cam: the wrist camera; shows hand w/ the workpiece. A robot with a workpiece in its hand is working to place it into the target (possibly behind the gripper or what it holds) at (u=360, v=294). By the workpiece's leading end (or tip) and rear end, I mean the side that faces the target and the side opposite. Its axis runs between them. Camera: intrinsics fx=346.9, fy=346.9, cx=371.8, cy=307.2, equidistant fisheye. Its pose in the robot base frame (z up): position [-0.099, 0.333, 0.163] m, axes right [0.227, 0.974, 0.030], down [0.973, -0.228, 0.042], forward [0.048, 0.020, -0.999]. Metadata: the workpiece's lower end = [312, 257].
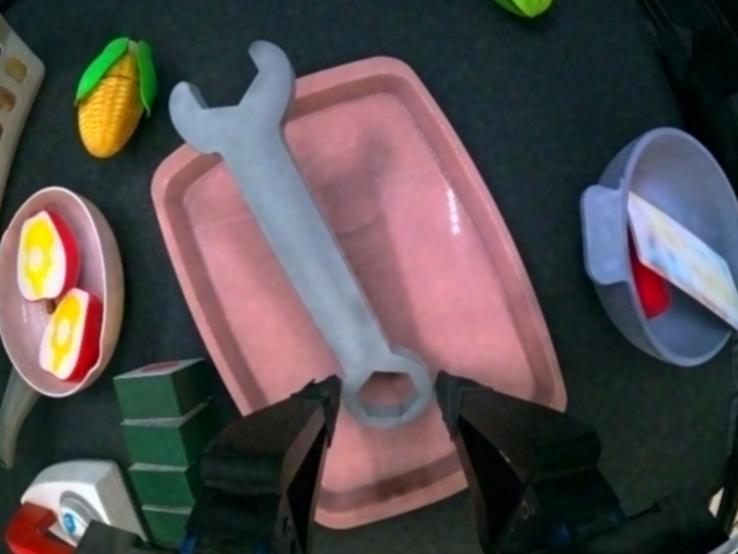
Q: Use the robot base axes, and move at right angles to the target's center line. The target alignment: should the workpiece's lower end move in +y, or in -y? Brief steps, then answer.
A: Move right ≈ 17.5 mm, along [0.23, 0.97, 0.00]
Move down in the image ≈ 13.5 mm, along [0.97, -0.23, 0.00]
y: 17.5 × 0.97 + 13.5 × -0.23 = 13.9 mm
So: +y

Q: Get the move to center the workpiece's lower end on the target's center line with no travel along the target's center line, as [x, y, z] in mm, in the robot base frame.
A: [17.1, 13.9, 0.0]

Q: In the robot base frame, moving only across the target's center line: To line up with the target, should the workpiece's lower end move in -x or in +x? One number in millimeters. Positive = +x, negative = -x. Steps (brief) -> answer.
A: Move right ≈ 17.5 mm, along [0.23, 0.97, 0.00]
Move down in the image ≈ 13.5 mm, along [0.97, -0.23, 0.00]
x: 17.5 × 0.23 + 13.5 × 0.97 = 17.1 mm
So: 17.1

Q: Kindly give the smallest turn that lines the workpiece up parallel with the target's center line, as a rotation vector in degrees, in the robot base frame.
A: [-3, -20, 0]

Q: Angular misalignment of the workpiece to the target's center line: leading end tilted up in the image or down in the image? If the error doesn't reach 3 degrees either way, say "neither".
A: Up

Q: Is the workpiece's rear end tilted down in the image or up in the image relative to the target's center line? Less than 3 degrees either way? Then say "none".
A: Down

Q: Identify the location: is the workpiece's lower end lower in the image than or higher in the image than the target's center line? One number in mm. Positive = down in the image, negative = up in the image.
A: -13.5

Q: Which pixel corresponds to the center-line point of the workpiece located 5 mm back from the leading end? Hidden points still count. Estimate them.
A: [311, 261]

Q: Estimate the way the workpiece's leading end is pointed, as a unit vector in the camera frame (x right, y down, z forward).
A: [-0.05, -0.38, 0.92]

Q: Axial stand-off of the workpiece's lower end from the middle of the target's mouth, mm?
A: Unclear from nearly end-on: about 14 to 30 mm. A look from the side would settle it.

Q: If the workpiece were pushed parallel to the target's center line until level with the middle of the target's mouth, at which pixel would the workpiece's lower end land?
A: [321, 263]

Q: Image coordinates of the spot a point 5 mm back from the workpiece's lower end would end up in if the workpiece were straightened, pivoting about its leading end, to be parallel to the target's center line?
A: [310, 256]
